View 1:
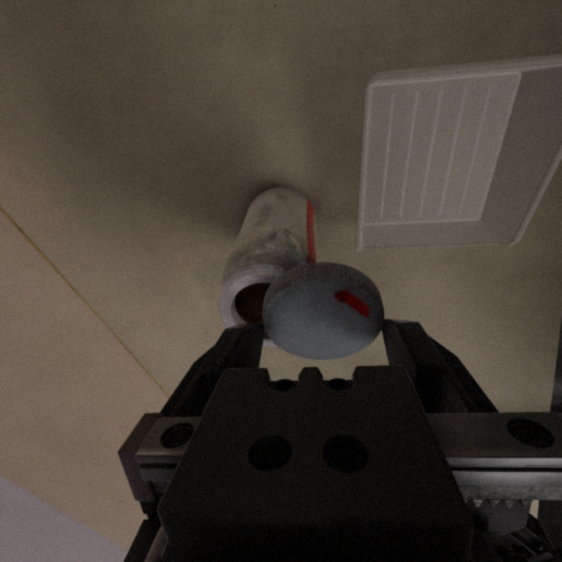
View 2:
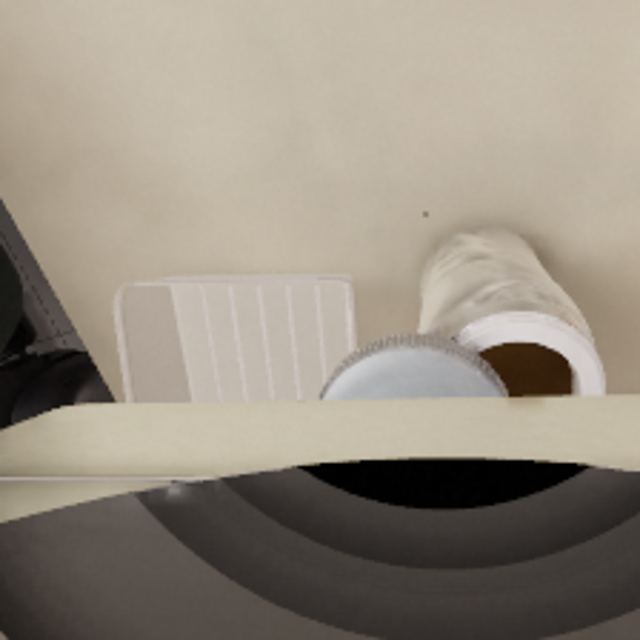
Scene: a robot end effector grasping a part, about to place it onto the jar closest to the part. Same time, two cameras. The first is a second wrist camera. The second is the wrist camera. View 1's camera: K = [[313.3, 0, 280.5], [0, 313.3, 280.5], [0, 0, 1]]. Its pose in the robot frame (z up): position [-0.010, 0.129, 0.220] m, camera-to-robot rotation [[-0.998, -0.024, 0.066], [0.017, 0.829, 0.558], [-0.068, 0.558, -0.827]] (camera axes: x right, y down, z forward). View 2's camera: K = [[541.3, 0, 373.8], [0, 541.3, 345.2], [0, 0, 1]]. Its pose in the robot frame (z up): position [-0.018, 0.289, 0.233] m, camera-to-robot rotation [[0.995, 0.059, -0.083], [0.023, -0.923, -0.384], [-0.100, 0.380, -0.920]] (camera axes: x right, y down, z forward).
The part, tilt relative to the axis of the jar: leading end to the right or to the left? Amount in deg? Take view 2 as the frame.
Left, 1°
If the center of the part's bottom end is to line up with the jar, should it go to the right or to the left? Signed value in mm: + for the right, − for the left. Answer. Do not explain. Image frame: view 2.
26
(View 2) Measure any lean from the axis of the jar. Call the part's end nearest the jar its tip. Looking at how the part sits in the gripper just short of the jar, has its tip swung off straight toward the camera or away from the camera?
Its tip has swung 5° away from the camera.
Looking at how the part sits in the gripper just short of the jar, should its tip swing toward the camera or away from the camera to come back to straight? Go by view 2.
Its tip should swing 5° toward the camera.
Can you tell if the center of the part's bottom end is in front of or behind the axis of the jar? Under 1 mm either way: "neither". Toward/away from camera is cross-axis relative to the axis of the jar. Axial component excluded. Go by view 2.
Behind
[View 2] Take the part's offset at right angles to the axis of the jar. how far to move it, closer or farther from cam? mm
closer, 3 mm
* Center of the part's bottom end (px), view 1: (321, 308)
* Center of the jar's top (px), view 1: (265, 314)
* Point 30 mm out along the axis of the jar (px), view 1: (256, 364)
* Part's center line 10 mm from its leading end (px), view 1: (322, 325)
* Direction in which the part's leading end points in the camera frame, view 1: [0.07, -0.63, 0.77]
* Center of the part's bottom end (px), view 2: (413, 427)
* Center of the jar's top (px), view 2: (515, 402)
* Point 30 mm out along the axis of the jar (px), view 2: (535, 473)
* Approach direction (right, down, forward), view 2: [0.10, -0.38, 0.92]
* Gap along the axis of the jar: 4 mm
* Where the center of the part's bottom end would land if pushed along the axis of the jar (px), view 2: (413, 420)
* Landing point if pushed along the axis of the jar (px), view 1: (321, 303)
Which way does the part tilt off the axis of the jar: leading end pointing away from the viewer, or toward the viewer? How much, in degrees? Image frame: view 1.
Toward, 5°
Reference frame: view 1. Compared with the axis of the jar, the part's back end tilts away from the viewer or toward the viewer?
Away
